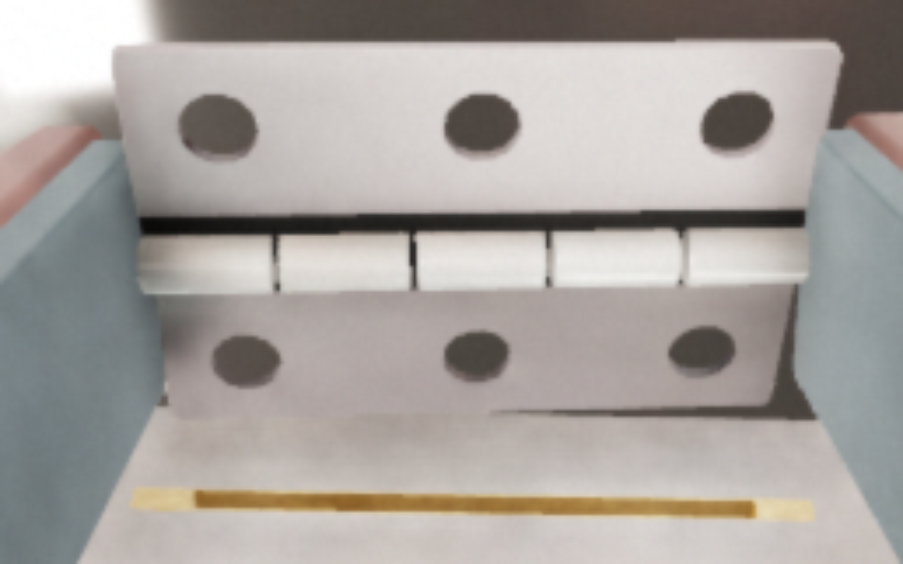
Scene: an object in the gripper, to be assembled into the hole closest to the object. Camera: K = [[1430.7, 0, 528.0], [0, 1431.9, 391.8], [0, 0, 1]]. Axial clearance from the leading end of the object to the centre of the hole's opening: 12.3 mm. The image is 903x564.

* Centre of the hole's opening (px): (476, 504)
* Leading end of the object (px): (475, 408)
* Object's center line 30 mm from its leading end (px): (482, 85)
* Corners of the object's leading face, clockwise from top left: (172, 410), (767, 396), (770, 405), (171, 420)
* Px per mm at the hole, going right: 11.3
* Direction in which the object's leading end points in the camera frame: [-0.04, 0.74, 0.67]
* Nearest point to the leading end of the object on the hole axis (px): (478, 410)
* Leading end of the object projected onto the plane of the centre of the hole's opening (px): (473, 502)
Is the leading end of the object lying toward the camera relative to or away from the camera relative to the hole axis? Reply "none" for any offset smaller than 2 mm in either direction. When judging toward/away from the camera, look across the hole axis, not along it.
none
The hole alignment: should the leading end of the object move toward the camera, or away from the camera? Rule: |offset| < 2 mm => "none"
none
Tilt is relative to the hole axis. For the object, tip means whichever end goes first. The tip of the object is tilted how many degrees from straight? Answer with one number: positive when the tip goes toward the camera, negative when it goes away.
+4.4°
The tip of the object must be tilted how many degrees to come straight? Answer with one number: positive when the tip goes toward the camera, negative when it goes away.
-4.4°
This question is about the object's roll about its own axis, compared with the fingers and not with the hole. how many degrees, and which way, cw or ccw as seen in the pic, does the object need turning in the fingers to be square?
2.3° cw
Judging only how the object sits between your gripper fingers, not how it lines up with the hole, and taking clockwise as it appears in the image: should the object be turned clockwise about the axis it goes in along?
Yes
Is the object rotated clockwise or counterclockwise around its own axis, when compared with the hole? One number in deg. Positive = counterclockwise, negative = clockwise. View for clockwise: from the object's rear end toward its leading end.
3.6
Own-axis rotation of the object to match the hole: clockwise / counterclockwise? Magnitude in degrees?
Clockwise, 3.6°
